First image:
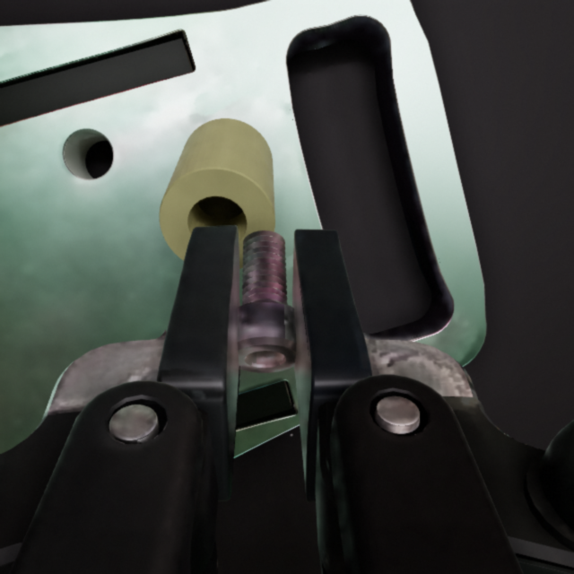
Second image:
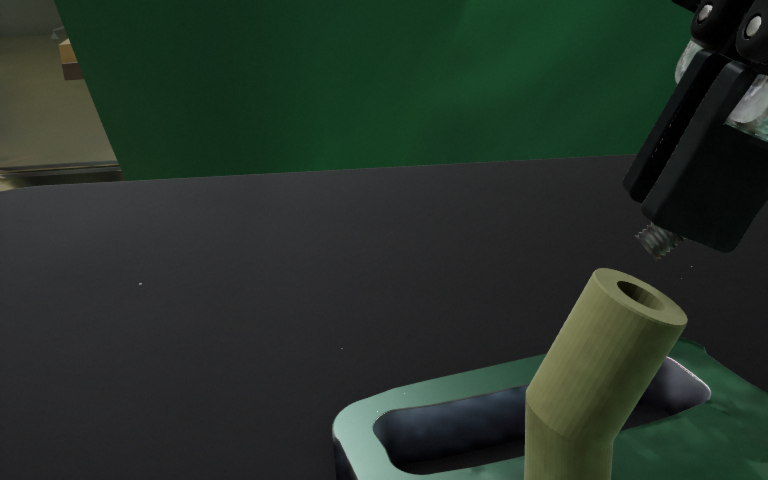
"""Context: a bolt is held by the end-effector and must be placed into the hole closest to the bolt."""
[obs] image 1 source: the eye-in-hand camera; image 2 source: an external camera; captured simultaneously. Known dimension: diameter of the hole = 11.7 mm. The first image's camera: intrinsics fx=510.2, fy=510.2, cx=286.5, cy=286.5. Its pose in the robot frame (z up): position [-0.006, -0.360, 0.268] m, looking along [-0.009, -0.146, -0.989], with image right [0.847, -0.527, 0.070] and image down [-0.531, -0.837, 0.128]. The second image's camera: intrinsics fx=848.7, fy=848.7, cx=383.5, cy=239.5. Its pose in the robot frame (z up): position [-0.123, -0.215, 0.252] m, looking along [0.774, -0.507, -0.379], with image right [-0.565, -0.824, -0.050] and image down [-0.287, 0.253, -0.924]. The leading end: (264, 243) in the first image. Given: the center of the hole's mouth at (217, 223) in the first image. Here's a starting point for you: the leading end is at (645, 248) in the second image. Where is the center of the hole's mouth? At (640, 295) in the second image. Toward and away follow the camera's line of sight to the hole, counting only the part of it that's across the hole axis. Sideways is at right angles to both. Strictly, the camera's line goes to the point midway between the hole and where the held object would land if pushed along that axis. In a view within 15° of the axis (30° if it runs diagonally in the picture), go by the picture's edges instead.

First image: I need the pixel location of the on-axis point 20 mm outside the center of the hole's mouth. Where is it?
(208, 276)
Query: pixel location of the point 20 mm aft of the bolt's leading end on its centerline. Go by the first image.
(265, 340)
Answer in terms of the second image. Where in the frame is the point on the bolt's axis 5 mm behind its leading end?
(663, 235)
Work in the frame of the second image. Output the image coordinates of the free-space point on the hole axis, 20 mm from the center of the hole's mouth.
(686, 219)
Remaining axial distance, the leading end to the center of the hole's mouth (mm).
8.0 mm
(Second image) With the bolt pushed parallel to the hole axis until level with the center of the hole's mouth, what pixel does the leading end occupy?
(628, 277)
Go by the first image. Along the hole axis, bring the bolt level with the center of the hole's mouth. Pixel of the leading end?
(264, 224)
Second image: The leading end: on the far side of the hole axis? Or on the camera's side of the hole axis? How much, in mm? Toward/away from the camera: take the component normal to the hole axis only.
far side, 8.2 mm
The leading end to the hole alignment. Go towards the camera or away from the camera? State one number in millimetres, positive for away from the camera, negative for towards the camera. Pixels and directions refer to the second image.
-8.2
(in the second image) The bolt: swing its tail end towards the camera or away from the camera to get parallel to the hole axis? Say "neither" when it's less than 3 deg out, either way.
towards
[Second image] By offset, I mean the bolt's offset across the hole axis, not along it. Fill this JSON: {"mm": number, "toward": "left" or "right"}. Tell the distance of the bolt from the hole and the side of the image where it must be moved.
{"mm": 4.3, "toward": "right"}
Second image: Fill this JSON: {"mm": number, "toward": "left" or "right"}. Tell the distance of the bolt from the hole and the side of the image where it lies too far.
{"mm": 4.3, "toward": "left"}
